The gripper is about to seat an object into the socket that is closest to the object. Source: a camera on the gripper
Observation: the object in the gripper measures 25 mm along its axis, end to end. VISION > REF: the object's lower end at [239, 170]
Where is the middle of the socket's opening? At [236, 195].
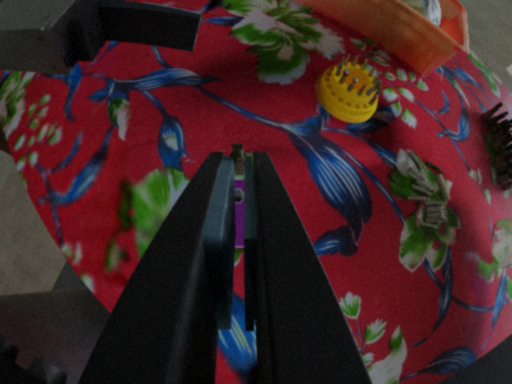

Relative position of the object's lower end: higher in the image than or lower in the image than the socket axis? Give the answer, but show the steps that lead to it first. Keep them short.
Bottom at [239, 170], socket at [236, 195]
Gap along the axis ≈ 34.0 mm
Pushed straight in, it lands at [241, 193]
Its miss has a component of 2.0 px up in the image
Scale that way ≈ 1.99 px/mm
Offset = 2.0 / 1.99 = 1.0 mm
Answer: higher

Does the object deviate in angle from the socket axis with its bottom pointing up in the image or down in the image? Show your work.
Bottom at [239, 170]
20 mm back along its center line: [237, 150]
If it were straight, that would be at [237, 145]
The difference has a component of 5.5 px down in the image
At about 3.36 px/mm, that's 5.5 / 3.36 = 1.6 mm
Its upper end leans asin(1.6 / 20) = 5° that way, so its bottom points up in the image
Answer: up

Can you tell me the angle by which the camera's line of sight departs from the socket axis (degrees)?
14 degrees

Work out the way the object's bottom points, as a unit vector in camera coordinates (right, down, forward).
[-0.04, 0.17, 0.98]

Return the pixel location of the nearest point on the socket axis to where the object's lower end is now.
[231, 172]
